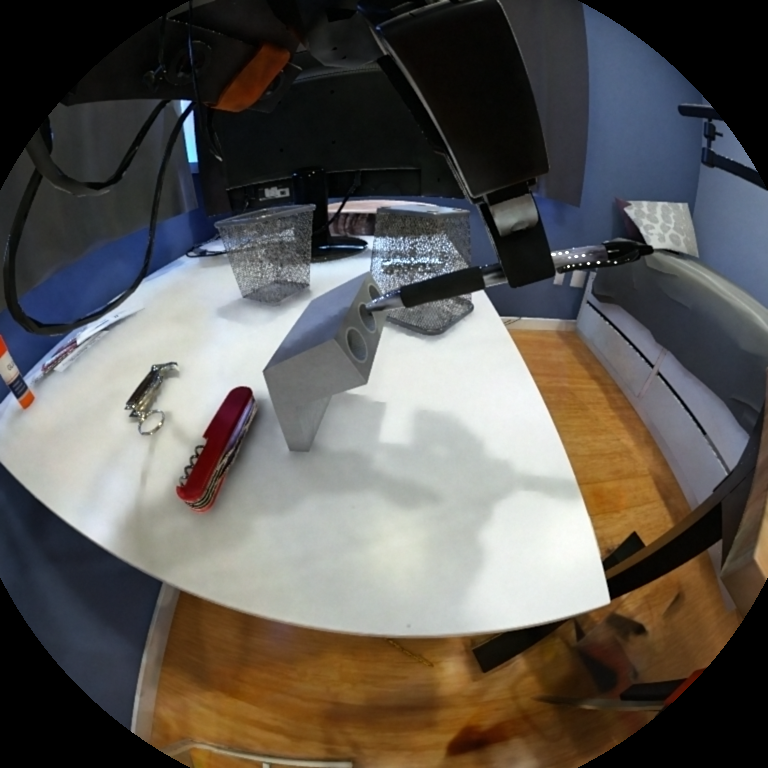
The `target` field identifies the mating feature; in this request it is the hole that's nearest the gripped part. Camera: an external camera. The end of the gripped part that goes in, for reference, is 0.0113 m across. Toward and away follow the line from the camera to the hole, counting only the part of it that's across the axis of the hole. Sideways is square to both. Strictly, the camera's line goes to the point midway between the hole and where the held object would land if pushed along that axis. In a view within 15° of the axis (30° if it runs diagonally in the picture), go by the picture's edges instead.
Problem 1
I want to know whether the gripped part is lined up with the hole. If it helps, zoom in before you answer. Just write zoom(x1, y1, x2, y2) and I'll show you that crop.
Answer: zoom(340, 230, 450, 340)
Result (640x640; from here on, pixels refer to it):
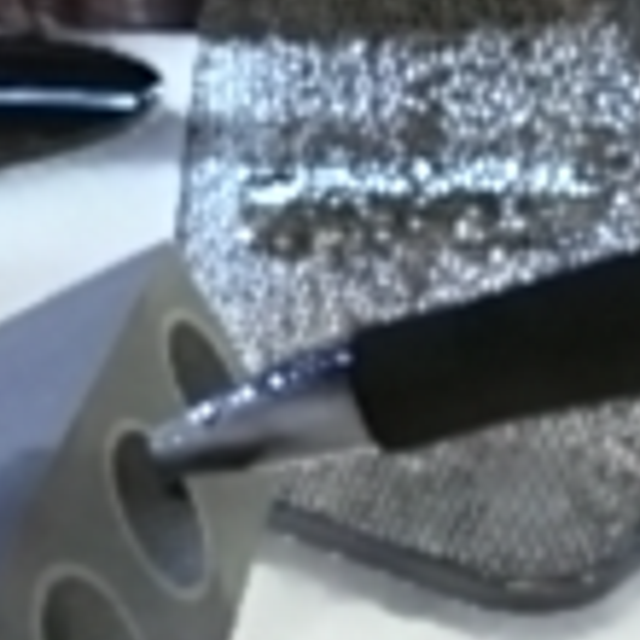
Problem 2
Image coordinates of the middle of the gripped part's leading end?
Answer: (161, 454)
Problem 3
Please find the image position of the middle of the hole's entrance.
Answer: (160, 508)
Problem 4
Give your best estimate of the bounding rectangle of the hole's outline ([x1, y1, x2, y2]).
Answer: [112, 430, 205, 588]
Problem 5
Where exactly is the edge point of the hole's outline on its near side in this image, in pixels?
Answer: (127, 524)
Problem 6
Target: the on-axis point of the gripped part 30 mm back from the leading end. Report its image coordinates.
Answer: (497, 359)
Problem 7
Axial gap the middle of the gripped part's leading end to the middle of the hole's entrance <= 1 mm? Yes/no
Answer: yes
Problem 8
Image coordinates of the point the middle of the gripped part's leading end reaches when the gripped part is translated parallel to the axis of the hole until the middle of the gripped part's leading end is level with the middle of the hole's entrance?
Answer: (153, 458)
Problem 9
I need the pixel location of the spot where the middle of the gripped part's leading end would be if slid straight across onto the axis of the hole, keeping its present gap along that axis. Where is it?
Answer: (168, 505)
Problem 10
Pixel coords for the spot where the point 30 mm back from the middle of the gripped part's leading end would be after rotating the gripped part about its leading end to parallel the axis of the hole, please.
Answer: (481, 319)
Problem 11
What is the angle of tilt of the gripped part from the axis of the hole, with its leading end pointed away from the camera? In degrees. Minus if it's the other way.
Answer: -1
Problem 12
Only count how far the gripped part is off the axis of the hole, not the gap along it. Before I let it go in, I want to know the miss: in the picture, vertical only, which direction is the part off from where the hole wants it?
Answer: Up
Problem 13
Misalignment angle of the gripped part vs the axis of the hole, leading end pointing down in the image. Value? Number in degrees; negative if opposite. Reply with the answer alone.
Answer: -7
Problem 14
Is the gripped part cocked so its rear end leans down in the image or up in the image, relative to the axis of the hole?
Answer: down
